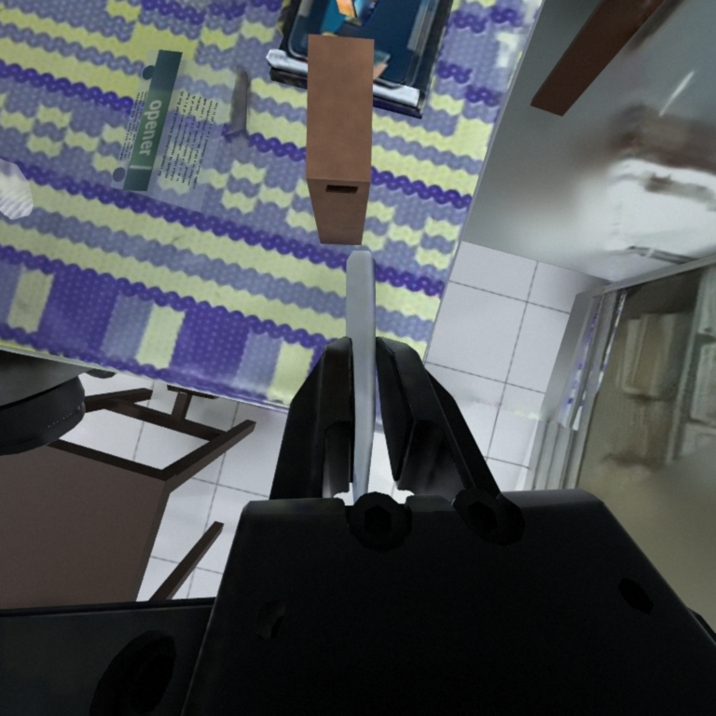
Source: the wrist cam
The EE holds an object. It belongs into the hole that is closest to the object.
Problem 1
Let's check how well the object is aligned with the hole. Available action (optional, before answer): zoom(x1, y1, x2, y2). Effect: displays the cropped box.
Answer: zoom(210, 110, 480, 380)
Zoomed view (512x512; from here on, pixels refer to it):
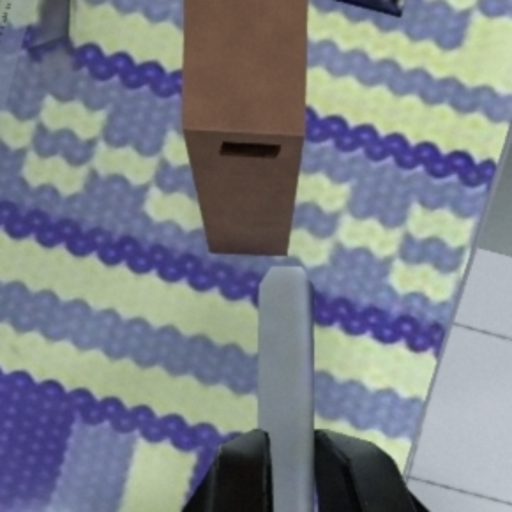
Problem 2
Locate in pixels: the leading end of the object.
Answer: (286, 267)
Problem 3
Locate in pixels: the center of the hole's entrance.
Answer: (249, 150)
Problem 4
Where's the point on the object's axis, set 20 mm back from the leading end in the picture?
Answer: (285, 370)
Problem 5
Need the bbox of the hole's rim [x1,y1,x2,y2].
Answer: [219, 141, 281, 158]
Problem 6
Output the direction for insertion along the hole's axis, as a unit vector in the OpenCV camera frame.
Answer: [0.02, -1.00, 0.00]
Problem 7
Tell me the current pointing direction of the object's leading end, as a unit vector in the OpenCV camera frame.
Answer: [0.00, -0.99, -0.17]
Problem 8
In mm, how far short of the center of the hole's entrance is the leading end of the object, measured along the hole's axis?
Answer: 29.1 mm
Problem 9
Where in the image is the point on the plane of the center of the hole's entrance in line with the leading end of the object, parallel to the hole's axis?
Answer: (289, 120)
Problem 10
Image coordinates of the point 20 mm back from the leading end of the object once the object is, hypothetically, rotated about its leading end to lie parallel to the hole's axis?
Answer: (284, 367)
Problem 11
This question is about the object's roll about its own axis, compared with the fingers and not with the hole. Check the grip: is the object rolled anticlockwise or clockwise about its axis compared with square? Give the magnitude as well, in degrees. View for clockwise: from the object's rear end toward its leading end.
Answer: 2.8° anticlockwise
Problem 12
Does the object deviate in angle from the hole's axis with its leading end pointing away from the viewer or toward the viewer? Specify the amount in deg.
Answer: 9.4° toward
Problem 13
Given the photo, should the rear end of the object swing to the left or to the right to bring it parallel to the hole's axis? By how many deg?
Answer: 1.3° left
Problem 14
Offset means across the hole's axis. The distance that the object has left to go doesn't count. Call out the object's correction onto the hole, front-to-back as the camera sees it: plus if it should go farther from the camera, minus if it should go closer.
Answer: +9.7 mm
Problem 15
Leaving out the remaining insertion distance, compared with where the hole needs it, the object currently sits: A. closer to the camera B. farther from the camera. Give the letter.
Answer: A
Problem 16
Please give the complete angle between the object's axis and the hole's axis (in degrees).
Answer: 9.5
